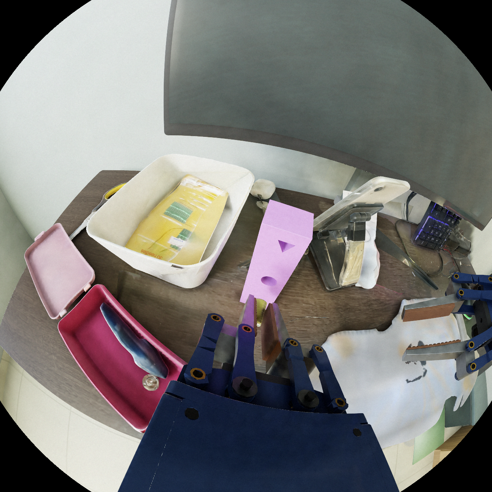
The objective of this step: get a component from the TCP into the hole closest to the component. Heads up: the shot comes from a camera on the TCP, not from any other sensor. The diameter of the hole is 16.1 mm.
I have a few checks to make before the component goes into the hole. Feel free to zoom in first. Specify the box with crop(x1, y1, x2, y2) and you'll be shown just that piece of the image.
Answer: crop(220, 250, 320, 350)
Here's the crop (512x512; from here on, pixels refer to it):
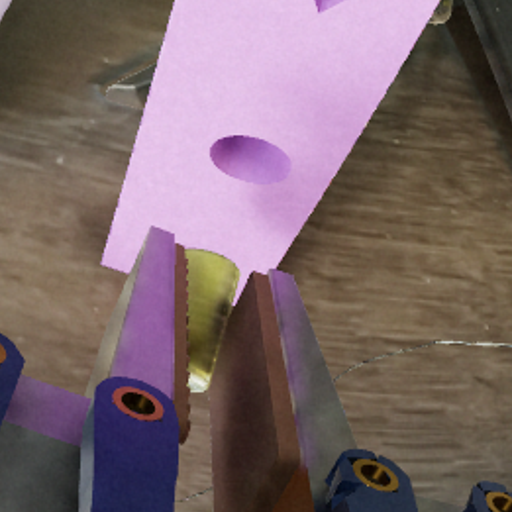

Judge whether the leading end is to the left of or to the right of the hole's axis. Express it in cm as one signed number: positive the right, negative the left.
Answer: -0.3

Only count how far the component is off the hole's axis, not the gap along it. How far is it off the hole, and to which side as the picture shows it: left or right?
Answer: 3 mm to the left

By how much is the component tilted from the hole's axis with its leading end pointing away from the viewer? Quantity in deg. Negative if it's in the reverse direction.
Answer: -6.5
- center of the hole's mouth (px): [250, 160]
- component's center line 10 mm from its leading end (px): [192, 312]
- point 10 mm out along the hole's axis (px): [238, 204]
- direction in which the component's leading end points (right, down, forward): [0.28, -0.79, 0.55]

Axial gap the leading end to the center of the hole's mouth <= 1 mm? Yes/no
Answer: no
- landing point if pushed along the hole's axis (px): [236, 155]
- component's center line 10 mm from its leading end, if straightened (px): [192, 310]
